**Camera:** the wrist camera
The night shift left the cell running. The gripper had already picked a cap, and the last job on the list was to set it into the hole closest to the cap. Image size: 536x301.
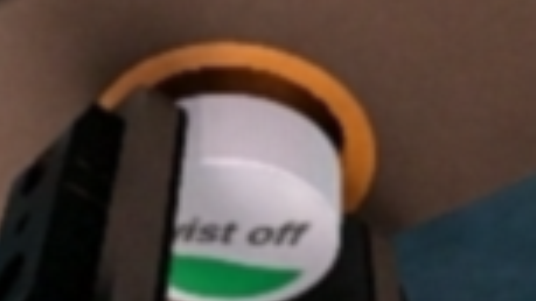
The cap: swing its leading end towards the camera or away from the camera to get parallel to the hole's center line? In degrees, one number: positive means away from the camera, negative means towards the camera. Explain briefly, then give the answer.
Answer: Leading end at (228, 176)
10 mm back along its center line: (225, 229)
If it were straight, that would be at (224, 226)
The difference has a component of 3.3 px away from the camera
At about 5.06 px/mm, that's 3.3 / 5.06 = 0.7 mm
Its rear end leans asin(0.7 / 10) = 4° that way, so its leading end points towards the camera
Answer: +4
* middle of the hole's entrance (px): (230, 160)
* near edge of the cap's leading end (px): (233, 93)
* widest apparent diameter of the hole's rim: 238 px
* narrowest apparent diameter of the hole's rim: 176 px
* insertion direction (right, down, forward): [0.01, -0.58, 0.81]
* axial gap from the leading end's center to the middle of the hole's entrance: 3.5 mm
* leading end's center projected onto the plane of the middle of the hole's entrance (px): (229, 160)
